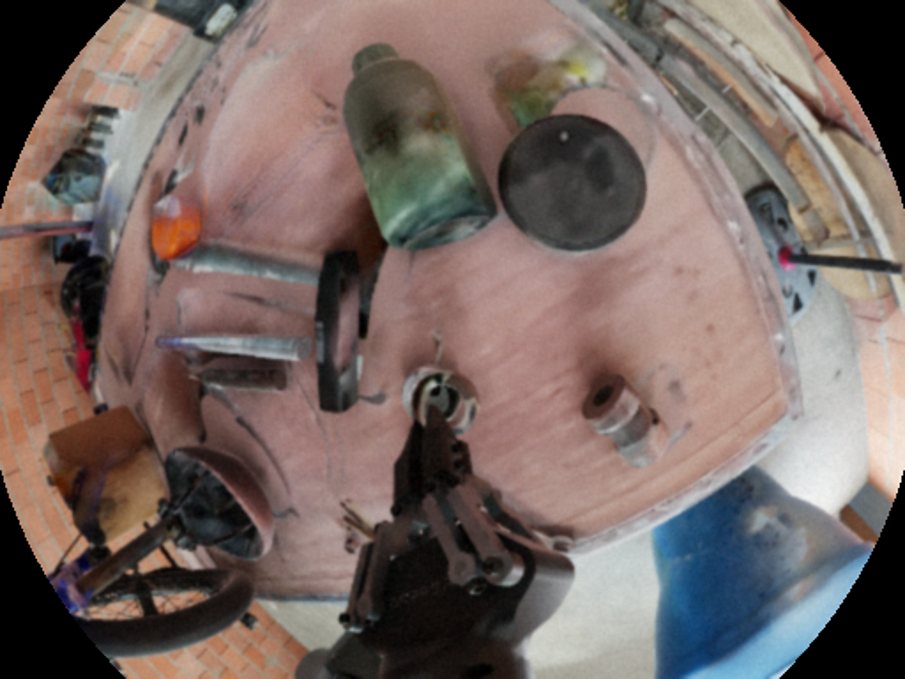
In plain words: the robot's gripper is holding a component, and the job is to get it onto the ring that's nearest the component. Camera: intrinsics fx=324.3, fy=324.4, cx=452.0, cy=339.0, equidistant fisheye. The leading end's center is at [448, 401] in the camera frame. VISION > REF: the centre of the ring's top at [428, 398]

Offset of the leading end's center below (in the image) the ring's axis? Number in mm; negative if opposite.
-2.1
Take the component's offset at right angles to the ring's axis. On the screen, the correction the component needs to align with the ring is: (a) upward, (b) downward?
(b) downward
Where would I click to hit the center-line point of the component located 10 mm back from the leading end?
[443, 406]
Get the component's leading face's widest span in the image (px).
65
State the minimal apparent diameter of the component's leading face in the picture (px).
59
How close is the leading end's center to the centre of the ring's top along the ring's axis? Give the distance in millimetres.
5.5 mm
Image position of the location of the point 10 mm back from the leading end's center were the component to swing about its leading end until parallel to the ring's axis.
[443, 407]
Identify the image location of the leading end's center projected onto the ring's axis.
[425, 402]
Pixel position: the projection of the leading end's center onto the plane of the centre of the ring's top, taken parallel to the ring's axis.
[450, 397]
